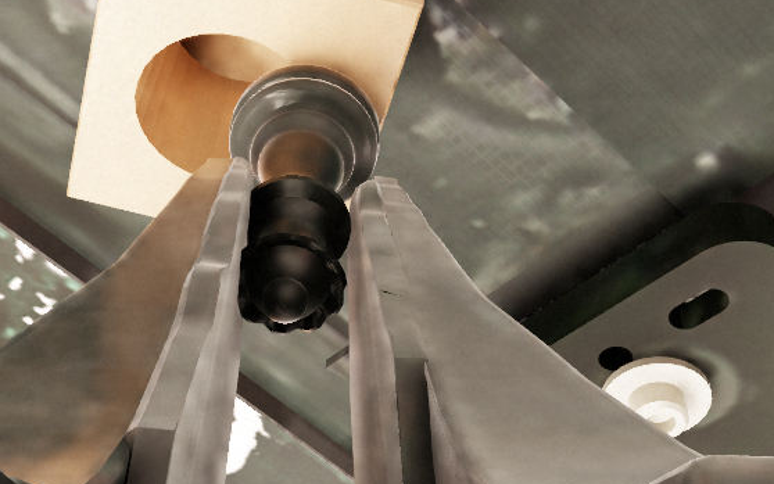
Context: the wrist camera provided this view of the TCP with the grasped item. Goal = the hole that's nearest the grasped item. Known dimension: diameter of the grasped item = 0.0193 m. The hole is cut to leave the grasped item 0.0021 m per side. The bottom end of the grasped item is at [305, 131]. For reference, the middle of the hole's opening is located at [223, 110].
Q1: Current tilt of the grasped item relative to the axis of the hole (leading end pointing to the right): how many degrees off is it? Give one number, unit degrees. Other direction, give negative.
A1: -0.5
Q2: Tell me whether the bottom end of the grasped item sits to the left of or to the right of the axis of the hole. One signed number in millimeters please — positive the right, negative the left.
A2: +10.9
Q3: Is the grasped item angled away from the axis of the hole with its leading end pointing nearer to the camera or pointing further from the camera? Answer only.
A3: Further
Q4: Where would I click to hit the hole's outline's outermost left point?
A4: [135, 92]
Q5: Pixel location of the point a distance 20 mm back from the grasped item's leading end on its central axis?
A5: [296, 207]
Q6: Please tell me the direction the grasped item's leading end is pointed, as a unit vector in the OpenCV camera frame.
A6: [0.03, -0.46, 0.89]
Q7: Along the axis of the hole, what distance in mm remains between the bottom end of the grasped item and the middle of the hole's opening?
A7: 2.7 mm
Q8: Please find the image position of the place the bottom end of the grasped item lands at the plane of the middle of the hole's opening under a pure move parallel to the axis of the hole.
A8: [307, 119]
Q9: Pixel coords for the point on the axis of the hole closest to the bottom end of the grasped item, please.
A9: [220, 122]
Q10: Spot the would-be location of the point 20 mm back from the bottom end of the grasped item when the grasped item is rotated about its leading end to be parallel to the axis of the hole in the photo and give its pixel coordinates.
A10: [289, 229]
